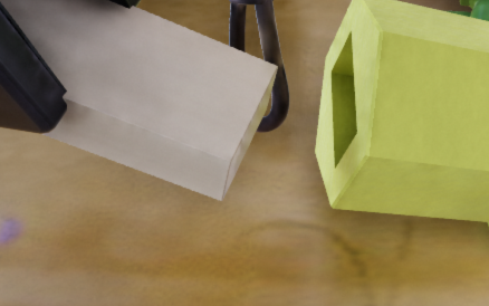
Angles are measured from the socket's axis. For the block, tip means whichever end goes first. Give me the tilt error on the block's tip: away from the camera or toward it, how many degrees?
Toward the camera, 14°
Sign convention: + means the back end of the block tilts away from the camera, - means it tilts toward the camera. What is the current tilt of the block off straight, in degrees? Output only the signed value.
+14
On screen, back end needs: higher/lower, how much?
Lower, 14°
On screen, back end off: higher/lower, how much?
Higher, 14°
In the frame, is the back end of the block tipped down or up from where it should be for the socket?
up
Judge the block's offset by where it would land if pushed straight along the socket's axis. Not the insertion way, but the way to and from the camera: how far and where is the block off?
6.2 mm too close to the camera
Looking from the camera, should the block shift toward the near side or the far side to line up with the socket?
Far side
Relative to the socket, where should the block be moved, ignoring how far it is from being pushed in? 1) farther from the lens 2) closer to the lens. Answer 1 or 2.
1
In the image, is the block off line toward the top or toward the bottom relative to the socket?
Toward the bottom
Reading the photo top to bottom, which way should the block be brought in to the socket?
Toward the top
